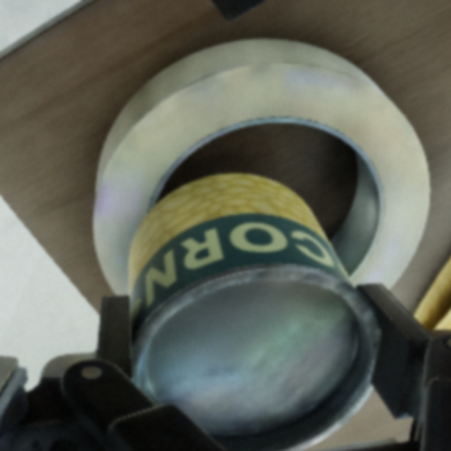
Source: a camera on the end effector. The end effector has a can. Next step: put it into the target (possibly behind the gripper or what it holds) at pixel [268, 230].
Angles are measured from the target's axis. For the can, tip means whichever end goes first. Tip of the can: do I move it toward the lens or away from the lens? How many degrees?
Toward the lens, 4°
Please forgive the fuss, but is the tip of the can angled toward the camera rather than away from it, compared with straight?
No
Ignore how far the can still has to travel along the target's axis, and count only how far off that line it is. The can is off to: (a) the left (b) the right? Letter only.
a
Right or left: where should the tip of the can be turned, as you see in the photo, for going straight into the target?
right
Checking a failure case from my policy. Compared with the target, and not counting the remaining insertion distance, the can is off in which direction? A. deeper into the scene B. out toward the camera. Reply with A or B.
A
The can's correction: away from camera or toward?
Toward the camera.
